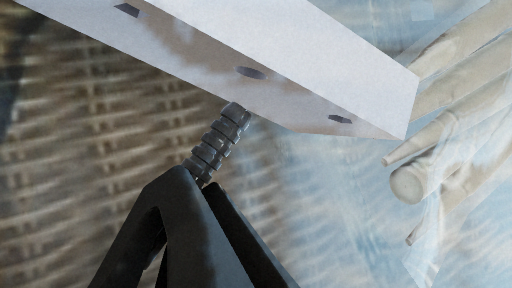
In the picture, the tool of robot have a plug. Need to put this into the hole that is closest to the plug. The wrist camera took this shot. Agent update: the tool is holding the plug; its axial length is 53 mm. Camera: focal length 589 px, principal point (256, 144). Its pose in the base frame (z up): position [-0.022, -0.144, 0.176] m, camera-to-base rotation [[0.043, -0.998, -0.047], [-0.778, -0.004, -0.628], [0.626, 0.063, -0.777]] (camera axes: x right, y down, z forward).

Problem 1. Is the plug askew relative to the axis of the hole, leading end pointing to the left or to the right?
Right
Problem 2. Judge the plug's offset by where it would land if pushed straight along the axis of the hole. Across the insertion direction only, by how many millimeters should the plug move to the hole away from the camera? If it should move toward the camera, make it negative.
-2.9 mm
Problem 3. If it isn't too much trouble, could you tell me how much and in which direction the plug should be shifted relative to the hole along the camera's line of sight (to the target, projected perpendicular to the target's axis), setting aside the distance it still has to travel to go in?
2.9 mm toward the camera
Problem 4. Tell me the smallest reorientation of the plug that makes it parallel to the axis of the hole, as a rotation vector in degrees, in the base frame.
[4, 11, 15]
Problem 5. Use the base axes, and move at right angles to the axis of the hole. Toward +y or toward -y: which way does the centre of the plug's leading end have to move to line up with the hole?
+y
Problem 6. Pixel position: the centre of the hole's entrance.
(250, 73)
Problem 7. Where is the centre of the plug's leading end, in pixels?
(242, 108)
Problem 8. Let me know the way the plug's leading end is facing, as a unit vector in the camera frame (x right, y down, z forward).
[0.58, -0.80, 0.14]
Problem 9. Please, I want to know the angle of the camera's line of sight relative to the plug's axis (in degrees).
80
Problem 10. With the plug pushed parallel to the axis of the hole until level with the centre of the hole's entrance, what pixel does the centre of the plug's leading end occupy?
(252, 76)
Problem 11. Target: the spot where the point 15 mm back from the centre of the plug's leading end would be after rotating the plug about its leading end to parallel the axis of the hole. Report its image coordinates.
(227, 157)
